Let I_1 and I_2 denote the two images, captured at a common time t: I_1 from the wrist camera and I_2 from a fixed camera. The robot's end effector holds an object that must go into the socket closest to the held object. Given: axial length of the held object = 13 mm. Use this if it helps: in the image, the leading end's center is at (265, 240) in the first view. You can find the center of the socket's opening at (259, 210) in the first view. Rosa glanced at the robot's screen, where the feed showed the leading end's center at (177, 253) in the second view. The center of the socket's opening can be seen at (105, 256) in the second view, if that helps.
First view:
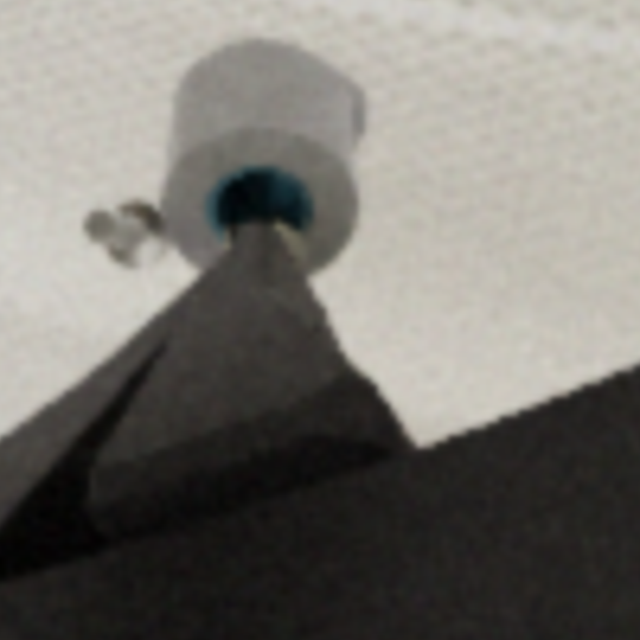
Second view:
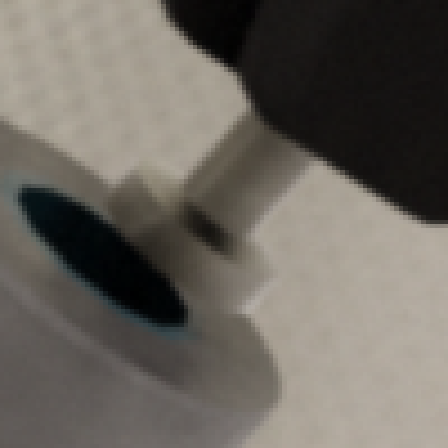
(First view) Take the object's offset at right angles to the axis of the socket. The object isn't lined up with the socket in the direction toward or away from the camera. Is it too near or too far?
Too far

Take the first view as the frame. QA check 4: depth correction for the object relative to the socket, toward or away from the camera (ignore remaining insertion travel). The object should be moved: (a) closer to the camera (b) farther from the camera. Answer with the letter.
a

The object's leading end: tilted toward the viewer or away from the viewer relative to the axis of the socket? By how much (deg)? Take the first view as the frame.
away, 0.6°

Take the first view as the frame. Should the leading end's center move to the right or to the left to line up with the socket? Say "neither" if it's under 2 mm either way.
neither
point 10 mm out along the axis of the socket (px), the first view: (258, 260)
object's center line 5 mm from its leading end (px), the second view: (240, 181)
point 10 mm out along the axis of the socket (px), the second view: (235, 110)
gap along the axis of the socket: 2.2 mm
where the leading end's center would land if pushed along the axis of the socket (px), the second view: (150, 284)
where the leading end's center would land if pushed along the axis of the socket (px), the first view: (265, 230)
